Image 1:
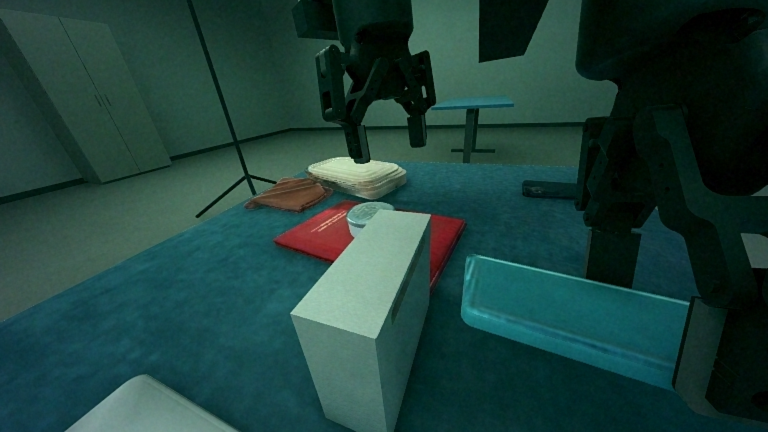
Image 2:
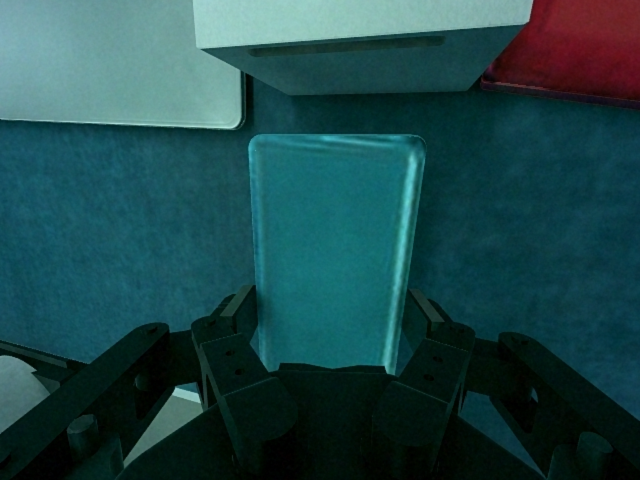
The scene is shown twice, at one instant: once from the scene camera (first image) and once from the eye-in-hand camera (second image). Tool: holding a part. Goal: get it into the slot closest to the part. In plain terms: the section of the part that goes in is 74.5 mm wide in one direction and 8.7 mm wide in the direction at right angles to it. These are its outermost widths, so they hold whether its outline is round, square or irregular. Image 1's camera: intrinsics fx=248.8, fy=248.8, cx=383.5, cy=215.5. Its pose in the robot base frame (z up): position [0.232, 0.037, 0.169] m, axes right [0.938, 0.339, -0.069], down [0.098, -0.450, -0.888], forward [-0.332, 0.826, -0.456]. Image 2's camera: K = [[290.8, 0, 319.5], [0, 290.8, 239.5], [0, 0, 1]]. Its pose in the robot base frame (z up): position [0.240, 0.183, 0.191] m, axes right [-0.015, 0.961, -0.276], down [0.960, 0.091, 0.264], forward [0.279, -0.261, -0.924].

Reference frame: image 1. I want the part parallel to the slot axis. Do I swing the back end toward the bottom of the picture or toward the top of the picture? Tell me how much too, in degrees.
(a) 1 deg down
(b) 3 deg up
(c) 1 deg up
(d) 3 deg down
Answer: b
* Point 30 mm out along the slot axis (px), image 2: (334, 132)
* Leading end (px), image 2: (334, 133)
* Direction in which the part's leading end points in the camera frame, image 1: [-0.94, -0.17, 0.29]

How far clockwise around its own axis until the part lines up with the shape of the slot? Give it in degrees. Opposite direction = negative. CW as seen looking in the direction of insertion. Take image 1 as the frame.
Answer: -15

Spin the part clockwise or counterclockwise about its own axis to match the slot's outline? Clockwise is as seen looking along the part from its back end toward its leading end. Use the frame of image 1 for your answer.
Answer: Counterclockwise

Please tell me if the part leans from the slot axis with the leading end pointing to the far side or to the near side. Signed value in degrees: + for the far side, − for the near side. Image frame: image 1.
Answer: -4

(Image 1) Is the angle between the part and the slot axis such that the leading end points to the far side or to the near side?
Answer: Near side
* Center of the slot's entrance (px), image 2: (338, 47)
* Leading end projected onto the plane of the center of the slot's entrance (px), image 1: (411, 271)
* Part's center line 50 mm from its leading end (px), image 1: (563, 304)
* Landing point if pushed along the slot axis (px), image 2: (338, 47)
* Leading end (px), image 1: (463, 280)
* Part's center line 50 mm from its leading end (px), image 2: (334, 246)
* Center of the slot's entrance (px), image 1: (411, 270)
